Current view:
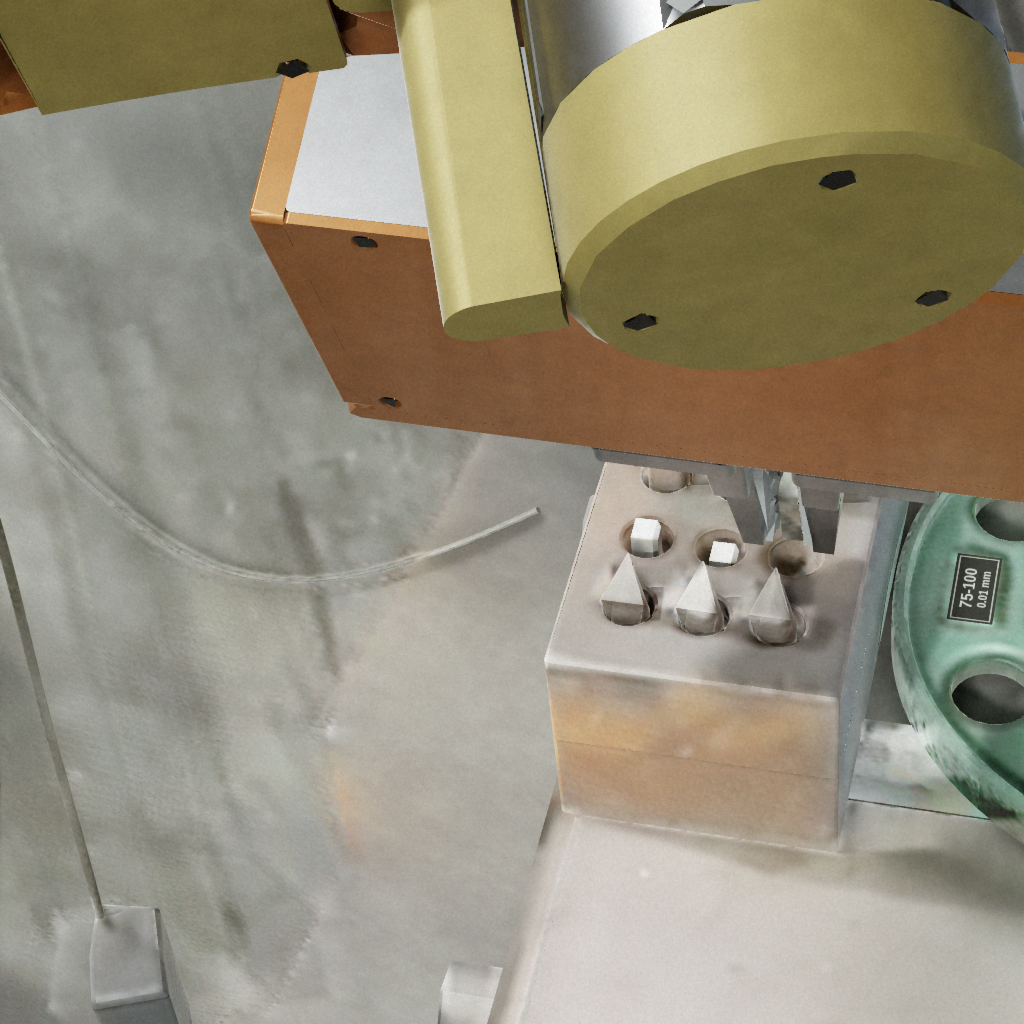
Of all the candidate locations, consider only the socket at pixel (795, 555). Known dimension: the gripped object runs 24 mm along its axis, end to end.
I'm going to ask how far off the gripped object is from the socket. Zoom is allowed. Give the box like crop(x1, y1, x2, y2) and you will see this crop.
crop(640, 420, 930, 710)
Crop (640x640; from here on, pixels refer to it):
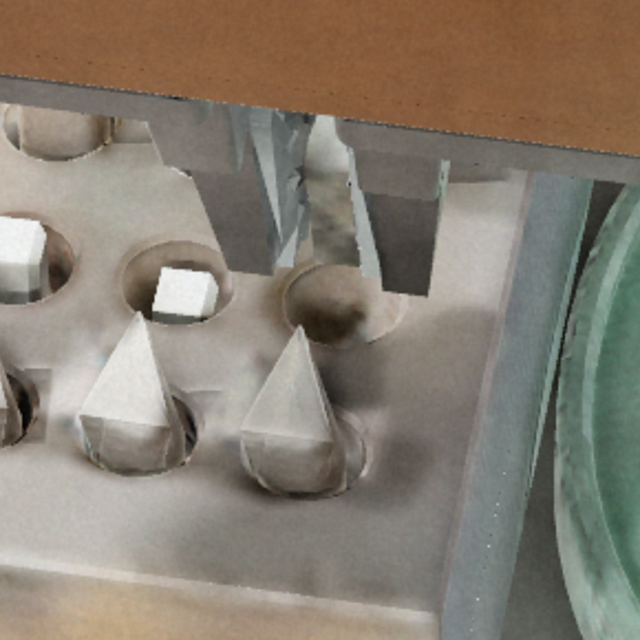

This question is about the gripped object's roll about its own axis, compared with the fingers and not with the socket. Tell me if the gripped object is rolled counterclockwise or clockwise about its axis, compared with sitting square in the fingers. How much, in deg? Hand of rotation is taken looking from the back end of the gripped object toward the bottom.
counterclockwise, 2°

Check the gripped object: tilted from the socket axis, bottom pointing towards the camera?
no

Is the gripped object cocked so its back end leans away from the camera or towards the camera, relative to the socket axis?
towards

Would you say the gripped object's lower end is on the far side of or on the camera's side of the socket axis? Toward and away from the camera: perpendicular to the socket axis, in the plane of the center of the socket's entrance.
camera's side

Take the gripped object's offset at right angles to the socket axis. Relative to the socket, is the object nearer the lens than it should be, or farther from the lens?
Nearer
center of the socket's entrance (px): (342, 299)
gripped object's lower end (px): (348, 237)
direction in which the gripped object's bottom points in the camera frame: [0.14, 0.39, 0.91]

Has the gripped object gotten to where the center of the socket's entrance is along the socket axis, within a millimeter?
no
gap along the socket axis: 15.8 mm
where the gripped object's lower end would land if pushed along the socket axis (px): (348, 343)
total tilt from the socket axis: 20°
